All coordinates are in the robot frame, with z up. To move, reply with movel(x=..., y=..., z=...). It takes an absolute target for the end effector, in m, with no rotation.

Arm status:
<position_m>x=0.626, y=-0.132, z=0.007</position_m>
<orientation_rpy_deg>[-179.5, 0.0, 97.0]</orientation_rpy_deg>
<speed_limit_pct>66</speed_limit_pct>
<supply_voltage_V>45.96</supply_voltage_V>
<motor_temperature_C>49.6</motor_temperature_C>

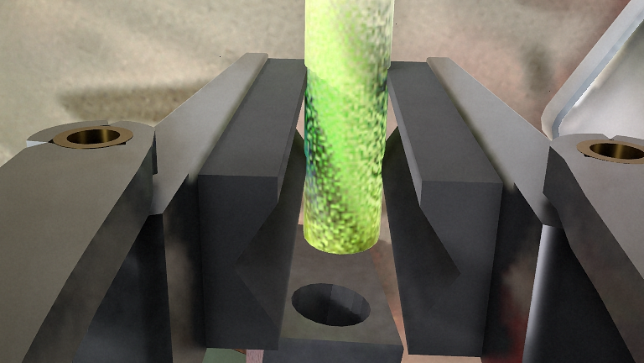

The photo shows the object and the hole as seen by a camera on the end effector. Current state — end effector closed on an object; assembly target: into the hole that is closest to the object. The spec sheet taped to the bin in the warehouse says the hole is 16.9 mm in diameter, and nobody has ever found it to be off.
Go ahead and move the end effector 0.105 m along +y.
movel(x=0.626, y=-0.027, z=0.007)

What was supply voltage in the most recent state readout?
45.96 V
